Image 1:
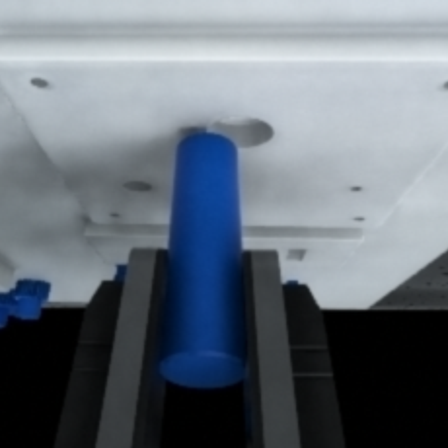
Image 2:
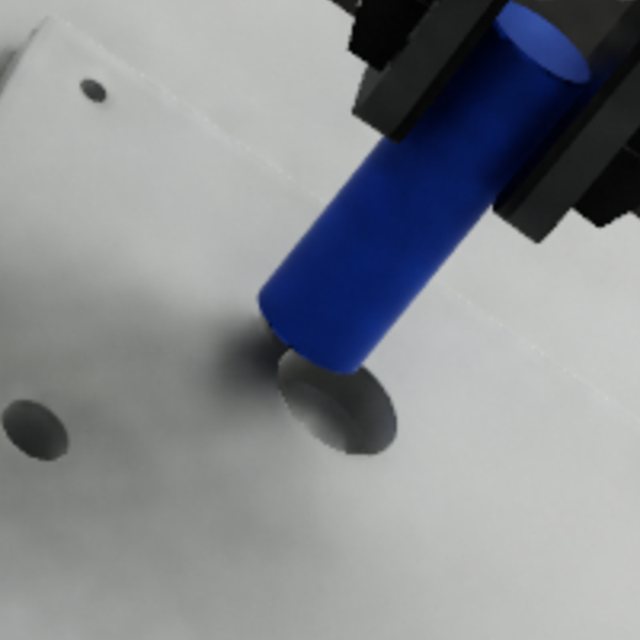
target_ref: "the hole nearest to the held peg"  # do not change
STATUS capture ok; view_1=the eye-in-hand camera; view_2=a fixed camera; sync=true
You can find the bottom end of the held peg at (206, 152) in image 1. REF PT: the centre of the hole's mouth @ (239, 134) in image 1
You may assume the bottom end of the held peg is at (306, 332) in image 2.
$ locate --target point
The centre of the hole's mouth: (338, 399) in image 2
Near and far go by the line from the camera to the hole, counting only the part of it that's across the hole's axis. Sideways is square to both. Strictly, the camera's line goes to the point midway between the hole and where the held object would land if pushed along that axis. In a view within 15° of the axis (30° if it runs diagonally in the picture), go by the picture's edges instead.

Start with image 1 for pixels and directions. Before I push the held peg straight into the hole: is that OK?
No. Tilt the held peg's rear end 15° away from the viewer, pivoting on its leading end. Shift the held peg 8.5 mm to the right. Then slide it straight in.
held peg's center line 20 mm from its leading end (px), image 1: (205, 223)
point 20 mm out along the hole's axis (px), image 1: (241, 210)
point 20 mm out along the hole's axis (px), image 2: (422, 302)
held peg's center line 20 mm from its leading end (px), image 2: (401, 215)
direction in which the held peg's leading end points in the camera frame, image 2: [-0.61, 0.71, 0.37]
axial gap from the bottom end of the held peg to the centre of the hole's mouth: 5.5 mm
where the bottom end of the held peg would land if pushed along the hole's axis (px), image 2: (284, 358)
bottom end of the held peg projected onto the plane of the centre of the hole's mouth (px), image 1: (207, 132)
